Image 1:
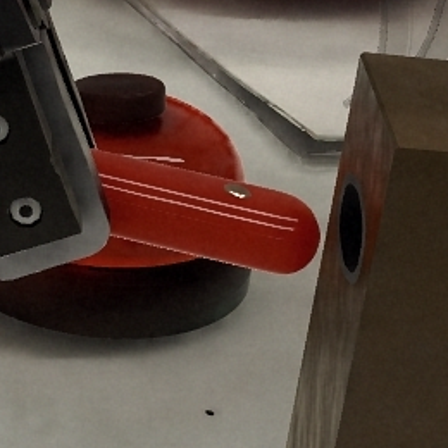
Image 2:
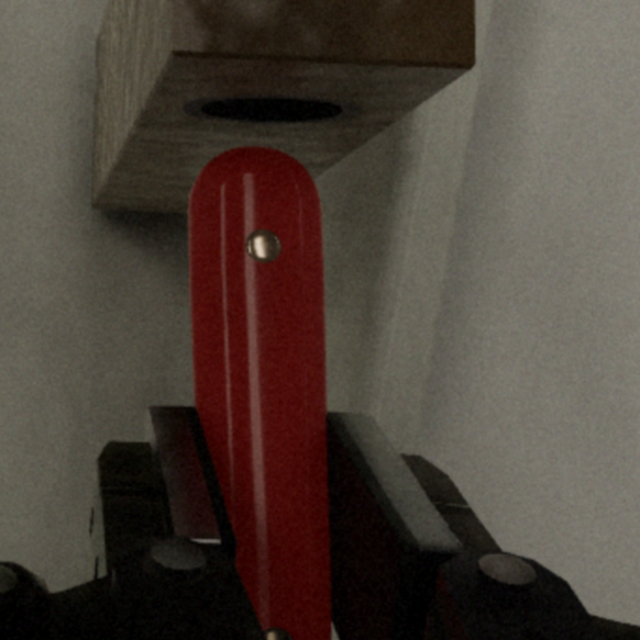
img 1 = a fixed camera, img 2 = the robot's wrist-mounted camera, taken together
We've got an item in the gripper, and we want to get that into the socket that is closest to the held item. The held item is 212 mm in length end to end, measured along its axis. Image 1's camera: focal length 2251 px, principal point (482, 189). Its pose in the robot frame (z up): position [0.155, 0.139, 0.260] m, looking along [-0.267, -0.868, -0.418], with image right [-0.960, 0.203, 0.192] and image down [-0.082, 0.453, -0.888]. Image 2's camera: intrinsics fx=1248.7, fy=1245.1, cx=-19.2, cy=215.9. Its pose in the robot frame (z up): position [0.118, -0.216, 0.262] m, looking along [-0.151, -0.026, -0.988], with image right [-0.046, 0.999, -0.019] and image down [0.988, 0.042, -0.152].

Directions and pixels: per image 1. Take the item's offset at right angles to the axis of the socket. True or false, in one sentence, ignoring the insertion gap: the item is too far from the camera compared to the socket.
True, it is too far from the camera.
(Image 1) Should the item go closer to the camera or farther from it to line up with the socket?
Closer
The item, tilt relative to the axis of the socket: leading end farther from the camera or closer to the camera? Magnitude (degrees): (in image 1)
Farther, 5°
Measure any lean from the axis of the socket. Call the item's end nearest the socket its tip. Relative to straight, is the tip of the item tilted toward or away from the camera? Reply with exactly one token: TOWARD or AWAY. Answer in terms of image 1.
AWAY
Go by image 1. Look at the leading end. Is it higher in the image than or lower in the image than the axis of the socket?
Lower
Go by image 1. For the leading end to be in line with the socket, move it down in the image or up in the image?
Up
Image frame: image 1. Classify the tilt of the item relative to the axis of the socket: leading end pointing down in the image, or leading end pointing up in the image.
Down
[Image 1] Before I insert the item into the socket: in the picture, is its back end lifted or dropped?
Lifted
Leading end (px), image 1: (317, 241)
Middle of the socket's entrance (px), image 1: (350, 227)
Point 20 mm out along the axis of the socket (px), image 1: (229, 217)
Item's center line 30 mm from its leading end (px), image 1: (141, 201)
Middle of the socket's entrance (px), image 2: (271, 110)
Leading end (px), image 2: (252, 149)
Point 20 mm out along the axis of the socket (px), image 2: (269, 256)
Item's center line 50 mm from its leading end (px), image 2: (263, 520)
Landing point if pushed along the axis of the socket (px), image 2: (252, 116)
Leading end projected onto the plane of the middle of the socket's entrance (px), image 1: (345, 243)
